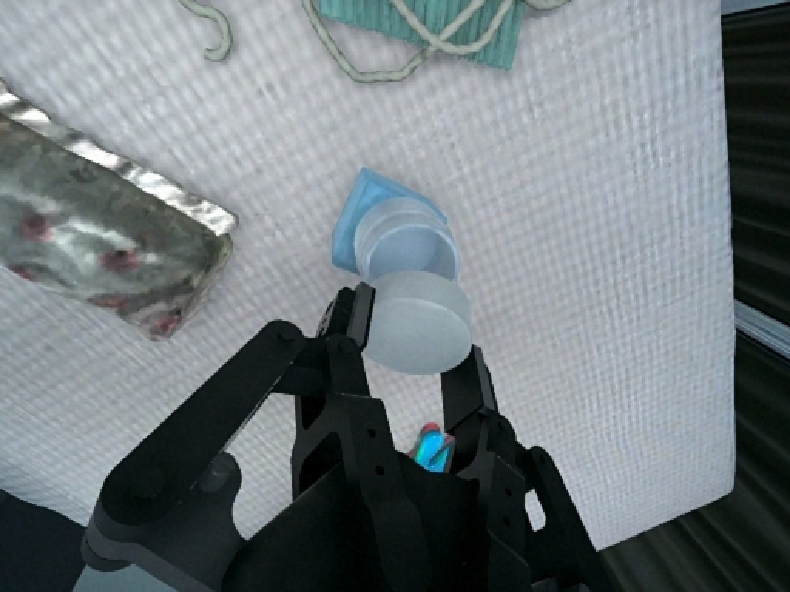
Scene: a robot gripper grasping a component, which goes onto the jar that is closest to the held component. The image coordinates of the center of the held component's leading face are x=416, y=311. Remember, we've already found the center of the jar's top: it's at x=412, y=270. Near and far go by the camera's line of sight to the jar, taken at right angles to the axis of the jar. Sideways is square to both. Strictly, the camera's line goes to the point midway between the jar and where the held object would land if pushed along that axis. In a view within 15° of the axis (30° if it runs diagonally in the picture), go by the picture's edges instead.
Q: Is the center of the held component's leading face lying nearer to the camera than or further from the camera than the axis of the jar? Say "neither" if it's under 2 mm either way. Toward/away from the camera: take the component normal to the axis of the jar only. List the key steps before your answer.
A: Leading end at x=416, y=311, jar at x=412, y=270
Gap along the axis ≈ 9.8 mm
Pushed straight on, it lands at x=412, y=301
Its miss has a component of 27.6 px further from the camera
Scale that way ≈ 1.86 px/mm
Offset = 27.6 / 1.86 = 14.8 mm
So: further

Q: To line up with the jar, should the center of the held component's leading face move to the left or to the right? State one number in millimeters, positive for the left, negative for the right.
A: -5.8

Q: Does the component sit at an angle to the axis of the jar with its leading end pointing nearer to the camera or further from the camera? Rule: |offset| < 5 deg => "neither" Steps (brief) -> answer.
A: Leading end at x=416, y=311
10 mm back along its center line: x=413, y=327
If it were straight, that would be at x=420, y=322
The difference has a component of 3.1 px further from the camera
At about 1.9 px/mm, that's 3.1 / 1.9 = 1.6 mm
Its back end leans asin(1.6 / 10) = 9° that way, so its leading end points nearer to the camera
So: nearer

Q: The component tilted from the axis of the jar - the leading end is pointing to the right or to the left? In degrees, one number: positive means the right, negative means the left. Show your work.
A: Leading end at x=416, y=311
10 mm back along its center line: x=413, y=327
If it were straight, that would be at x=420, y=322
The difference has a component of 8.3 px to the left
At about 2.28 px/mm, that's 8.3 / 2.28 = 3.6 mm
Its back end leans asin(3.6 / 10) = 21° that way, so its leading end points to the right
So: 21

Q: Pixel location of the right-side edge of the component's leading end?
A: x=470, y=303

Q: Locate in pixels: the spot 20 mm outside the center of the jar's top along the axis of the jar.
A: x=421, y=290

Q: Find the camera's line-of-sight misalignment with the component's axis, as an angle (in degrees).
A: 47 deg

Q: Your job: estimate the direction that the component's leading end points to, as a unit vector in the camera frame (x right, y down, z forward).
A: [0.15, -0.69, 0.71]
